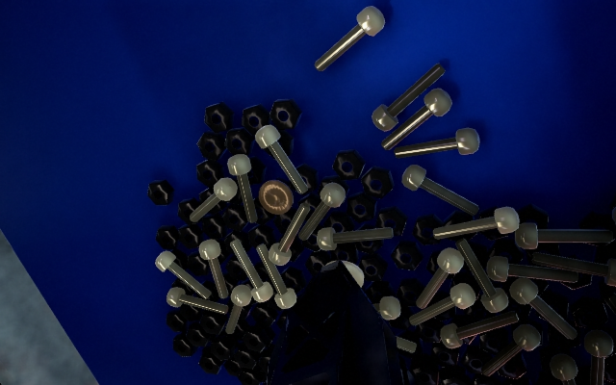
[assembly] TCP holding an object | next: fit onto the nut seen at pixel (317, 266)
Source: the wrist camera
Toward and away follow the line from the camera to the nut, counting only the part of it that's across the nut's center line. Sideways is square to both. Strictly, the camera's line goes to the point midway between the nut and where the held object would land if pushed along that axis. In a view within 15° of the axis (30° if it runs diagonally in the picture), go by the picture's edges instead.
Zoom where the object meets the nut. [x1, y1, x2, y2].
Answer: [270, 230, 400, 360]
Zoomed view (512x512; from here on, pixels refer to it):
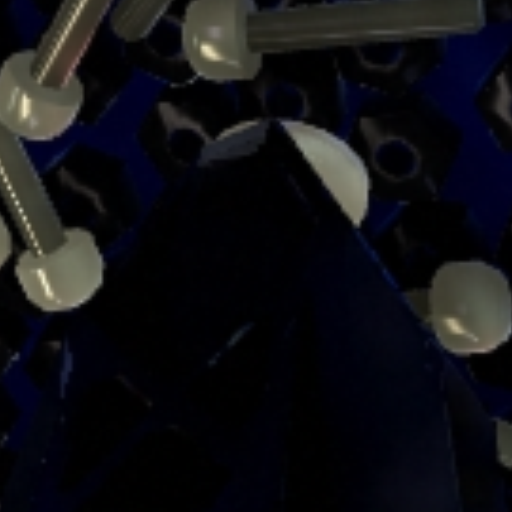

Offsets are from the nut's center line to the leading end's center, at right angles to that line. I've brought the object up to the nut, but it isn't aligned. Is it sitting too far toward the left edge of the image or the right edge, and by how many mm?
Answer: The right edge, 7.1 mm

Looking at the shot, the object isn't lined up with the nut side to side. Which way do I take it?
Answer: Left

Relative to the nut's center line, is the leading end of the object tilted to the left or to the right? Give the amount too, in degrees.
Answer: 13° left

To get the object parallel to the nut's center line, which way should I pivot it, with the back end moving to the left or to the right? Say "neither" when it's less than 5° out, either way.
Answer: left

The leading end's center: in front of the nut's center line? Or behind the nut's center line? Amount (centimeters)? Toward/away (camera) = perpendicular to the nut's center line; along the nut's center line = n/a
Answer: 0.46 cm in front

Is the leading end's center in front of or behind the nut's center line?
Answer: in front

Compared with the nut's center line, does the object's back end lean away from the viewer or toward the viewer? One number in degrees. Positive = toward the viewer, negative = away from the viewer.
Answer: -13

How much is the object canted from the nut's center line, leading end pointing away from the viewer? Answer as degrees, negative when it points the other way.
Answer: -13

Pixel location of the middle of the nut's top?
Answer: (187, 145)

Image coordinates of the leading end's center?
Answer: (286, 176)

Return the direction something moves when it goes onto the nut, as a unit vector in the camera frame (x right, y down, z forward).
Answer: [0.33, -0.38, 0.87]

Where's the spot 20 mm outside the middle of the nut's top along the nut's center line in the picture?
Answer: (89, 303)

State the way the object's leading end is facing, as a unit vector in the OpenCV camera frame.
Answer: [0.19, -0.64, 0.74]

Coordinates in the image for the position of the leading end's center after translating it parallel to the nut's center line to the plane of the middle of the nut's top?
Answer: (299, 149)

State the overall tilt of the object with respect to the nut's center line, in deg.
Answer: 18
